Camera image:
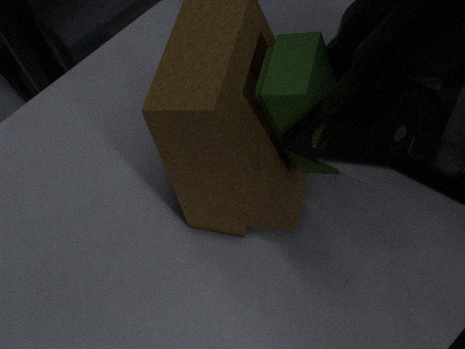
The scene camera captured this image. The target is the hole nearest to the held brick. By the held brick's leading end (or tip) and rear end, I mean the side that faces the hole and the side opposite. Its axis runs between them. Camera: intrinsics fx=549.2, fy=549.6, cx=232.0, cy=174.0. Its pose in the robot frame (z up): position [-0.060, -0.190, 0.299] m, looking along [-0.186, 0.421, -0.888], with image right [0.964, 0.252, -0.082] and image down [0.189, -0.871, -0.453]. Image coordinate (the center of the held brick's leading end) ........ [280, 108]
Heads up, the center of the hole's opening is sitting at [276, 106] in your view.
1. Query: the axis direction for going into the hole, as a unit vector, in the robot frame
[-0.95, 0.00, -0.30]
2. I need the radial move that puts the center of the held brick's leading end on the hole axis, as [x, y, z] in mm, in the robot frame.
[-0.6, 0.2, 1.8]
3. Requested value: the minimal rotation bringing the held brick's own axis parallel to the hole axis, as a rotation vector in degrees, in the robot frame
[0, 0, 0]
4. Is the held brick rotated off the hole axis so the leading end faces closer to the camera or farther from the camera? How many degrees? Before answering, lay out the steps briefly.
If it were straight, the held brick would be seen about 68° from end-on
It's seen about 69° from end-on
Its rear end leans 69 - 68 = 1° farther from the camera, so its leading end points closer to the camera
Answer: closer, 1°
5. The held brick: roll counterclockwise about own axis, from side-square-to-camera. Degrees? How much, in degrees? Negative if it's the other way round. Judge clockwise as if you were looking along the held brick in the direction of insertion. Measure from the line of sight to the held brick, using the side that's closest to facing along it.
-35
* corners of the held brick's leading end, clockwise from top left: [267, 43], [303, 120], [292, 165], [253, 93]
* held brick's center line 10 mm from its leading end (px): [301, 108]
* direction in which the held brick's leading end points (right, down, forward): [-0.90, -0.05, 0.44]
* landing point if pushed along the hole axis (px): [277, 108]
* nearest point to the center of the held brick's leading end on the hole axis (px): [279, 106]
